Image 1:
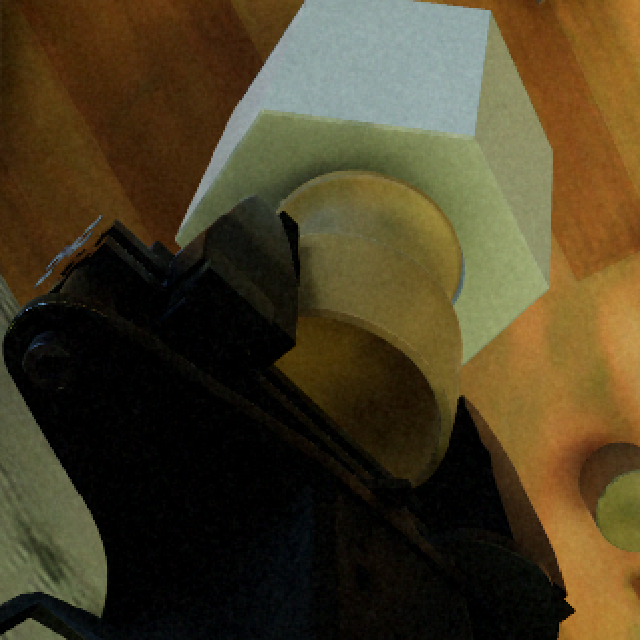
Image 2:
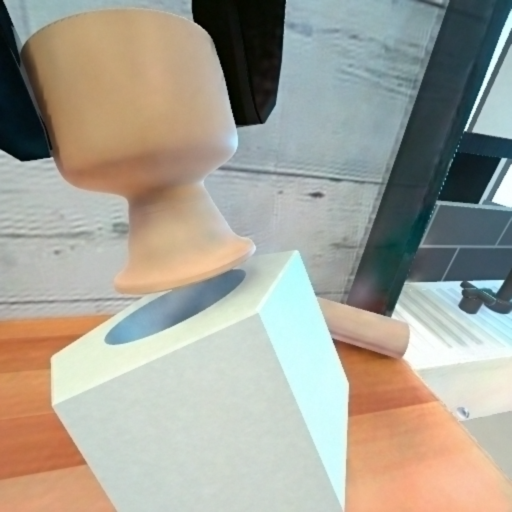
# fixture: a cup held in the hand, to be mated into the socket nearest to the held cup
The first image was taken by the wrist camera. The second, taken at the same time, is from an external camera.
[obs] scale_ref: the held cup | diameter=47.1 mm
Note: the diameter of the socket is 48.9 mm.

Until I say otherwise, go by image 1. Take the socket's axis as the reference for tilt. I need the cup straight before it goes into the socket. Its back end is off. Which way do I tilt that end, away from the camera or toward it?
Away from the camera.

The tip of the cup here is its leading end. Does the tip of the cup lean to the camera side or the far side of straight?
It leans to the far side, by 10°.

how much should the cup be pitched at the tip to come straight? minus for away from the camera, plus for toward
+10°

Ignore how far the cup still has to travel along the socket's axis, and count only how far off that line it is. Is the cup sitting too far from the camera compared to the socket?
No
